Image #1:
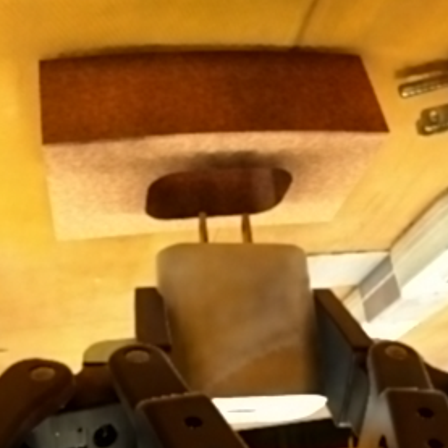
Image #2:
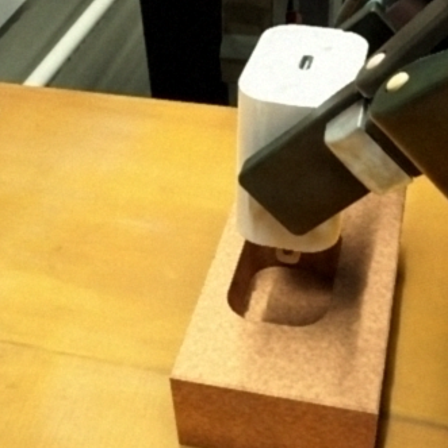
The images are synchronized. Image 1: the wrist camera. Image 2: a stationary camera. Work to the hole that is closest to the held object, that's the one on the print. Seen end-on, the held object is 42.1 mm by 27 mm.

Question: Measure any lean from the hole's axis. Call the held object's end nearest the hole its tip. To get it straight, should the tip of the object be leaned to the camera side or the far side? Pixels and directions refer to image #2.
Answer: Lean it 4.6° to the far side.
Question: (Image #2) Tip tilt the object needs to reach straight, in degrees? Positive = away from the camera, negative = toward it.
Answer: +4.6°
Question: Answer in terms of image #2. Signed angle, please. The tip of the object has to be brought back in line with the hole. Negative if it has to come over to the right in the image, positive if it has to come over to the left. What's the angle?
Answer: -3.2°
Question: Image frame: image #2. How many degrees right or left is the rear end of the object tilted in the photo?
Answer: 3.2° right.
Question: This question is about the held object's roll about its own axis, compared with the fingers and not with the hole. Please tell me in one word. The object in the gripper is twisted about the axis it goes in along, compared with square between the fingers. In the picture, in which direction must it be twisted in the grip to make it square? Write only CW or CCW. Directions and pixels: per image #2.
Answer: CCW
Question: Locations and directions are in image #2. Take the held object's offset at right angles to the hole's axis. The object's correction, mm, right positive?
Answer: -1.5 mm
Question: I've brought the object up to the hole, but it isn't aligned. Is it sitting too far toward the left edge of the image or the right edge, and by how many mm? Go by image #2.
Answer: The right edge, 1.5 mm
